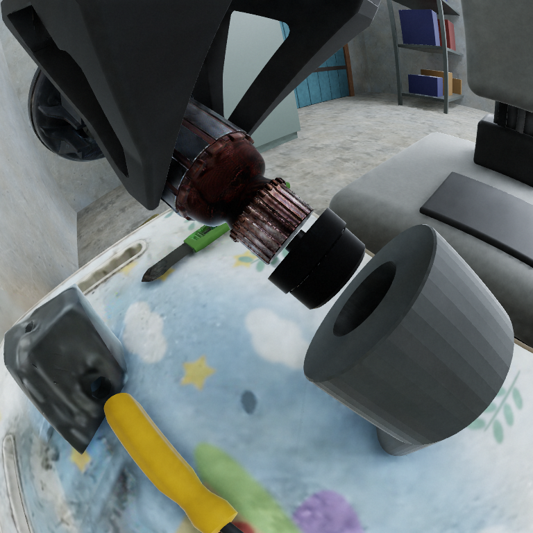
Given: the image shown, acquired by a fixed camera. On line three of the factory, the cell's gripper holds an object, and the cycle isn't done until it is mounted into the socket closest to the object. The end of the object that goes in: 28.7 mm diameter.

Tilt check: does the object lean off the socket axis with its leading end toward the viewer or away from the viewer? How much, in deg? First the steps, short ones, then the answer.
If it were straight, the object would be seen about 80° from end-on
It's seen about 79° from end-on
Its back end leans 80 - 79 = 1° toward the viewer, so its leading end points away from the viewer
Answer: 1° away
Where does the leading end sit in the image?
(339, 278)
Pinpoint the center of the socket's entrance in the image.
(363, 298)
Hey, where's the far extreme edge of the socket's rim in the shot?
(354, 290)
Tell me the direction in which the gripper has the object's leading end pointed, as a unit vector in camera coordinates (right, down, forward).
[0.76, 0.65, -0.05]
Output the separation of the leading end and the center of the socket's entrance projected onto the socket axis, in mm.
10.1
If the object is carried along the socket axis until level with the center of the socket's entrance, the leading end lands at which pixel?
(362, 298)
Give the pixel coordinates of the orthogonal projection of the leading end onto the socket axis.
(339, 278)
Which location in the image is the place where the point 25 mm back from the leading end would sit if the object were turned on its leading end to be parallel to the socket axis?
(276, 228)
